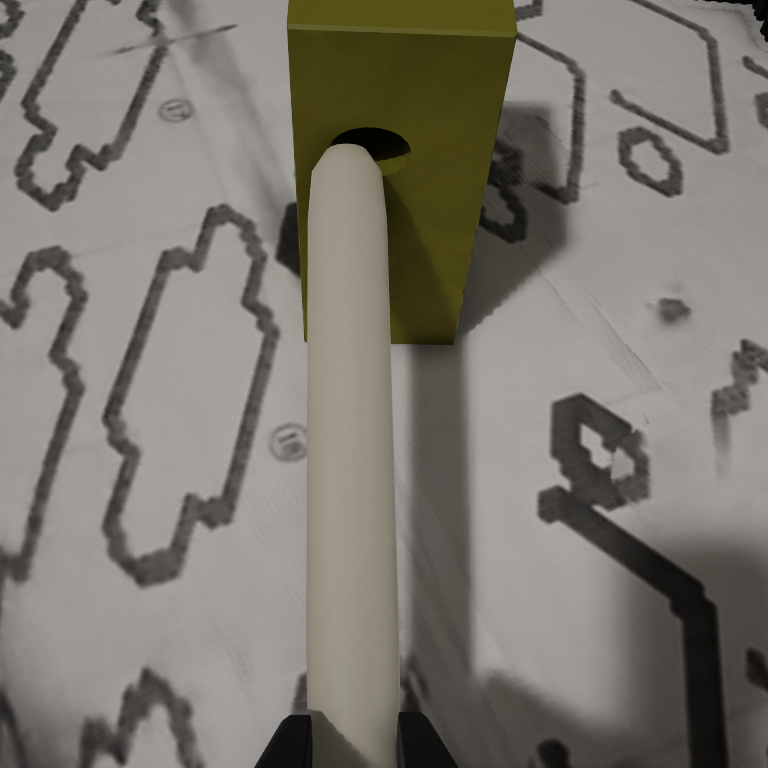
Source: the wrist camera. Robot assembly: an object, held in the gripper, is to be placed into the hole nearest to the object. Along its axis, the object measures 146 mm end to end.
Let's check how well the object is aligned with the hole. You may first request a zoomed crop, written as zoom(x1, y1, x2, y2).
zoom(200, 50, 580, 430)
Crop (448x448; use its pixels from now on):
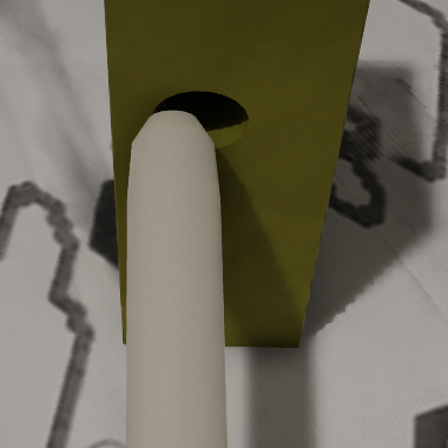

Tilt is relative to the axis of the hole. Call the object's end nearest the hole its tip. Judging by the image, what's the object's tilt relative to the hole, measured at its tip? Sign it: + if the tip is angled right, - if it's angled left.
-2°

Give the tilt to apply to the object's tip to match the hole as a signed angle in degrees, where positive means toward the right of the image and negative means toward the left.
+2°

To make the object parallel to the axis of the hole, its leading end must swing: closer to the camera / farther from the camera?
farther

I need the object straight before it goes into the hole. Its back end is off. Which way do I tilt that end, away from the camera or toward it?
Toward the camera.

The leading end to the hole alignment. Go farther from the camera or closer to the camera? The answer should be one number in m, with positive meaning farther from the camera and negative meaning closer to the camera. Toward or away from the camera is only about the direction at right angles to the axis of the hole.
0.0017

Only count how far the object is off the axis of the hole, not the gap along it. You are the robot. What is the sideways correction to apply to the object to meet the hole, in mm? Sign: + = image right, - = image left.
+3.8 mm

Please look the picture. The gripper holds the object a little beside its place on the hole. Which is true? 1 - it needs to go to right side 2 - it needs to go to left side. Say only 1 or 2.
1

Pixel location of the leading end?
[172, 121]

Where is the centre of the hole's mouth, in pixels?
[200, 121]

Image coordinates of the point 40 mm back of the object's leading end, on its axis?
[176, 391]

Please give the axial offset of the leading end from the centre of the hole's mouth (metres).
0.0020 m

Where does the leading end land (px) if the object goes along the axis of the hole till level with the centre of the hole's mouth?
[172, 111]
